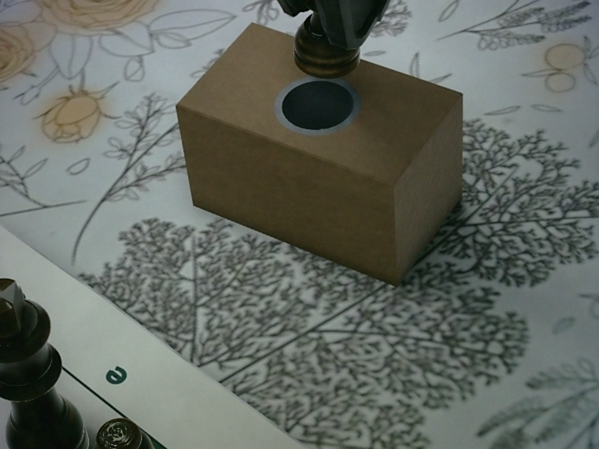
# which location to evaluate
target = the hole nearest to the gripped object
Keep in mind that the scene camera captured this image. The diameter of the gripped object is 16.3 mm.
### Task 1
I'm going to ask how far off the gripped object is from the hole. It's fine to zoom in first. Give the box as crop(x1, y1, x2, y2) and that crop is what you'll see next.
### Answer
crop(230, 0, 400, 170)
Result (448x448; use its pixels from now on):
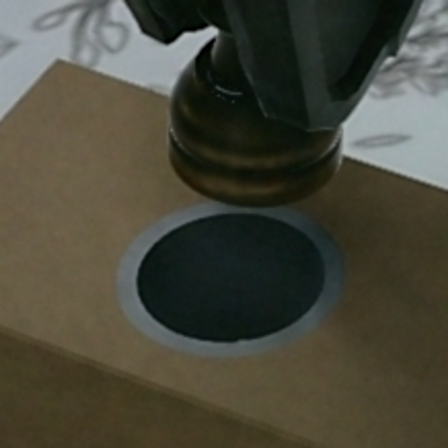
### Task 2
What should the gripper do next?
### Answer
Swing the gripped object's top 5° left, pivoting on its leading end. Move the gripped object 3.1 mm left and 7.5 mm towards the camera. Then push it straight in.
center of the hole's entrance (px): (230, 276)
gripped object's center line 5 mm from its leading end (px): (255, 110)
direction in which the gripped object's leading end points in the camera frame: [-0.02, 0.68, 0.74]
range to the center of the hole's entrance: 37.7 cm
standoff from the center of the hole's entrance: 8.6 mm
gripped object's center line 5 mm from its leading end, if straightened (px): (251, 110)
